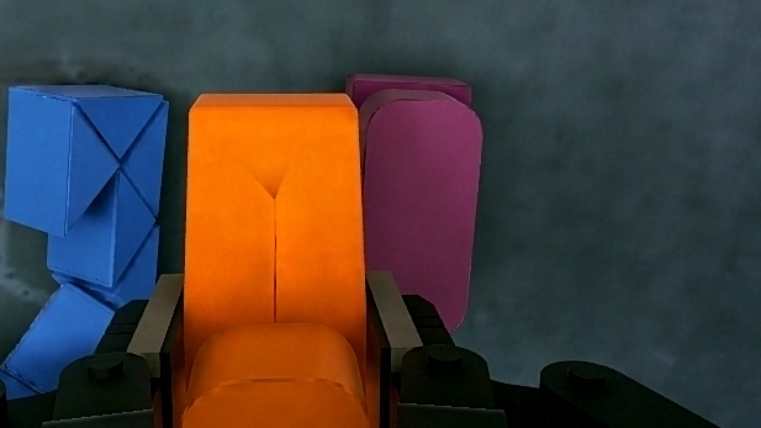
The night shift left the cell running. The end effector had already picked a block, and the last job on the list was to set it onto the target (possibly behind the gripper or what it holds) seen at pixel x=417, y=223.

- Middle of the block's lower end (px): [275, 241]
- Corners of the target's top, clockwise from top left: [366, 96], [488, 102], [465, 341], [350, 338]
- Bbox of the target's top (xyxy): [350, 96, 488, 341]
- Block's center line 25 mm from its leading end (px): [275, 284]
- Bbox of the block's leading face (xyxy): [198, 92, 349, 380]
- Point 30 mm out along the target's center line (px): [445, 265]
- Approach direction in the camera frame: [-0.05, -0.19, 0.98]
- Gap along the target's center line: 20 mm
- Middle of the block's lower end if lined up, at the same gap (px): [435, 250]
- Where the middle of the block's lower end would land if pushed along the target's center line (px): [275, 214]
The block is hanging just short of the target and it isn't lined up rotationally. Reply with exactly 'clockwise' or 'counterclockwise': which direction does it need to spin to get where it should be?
clockwise
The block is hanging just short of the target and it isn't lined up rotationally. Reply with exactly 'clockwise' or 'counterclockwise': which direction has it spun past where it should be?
counterclockwise
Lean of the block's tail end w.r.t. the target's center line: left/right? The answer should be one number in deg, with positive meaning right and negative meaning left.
-1
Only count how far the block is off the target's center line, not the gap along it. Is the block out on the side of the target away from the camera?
No
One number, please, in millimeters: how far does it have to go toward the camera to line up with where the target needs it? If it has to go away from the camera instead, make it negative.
-14 mm
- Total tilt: 1°
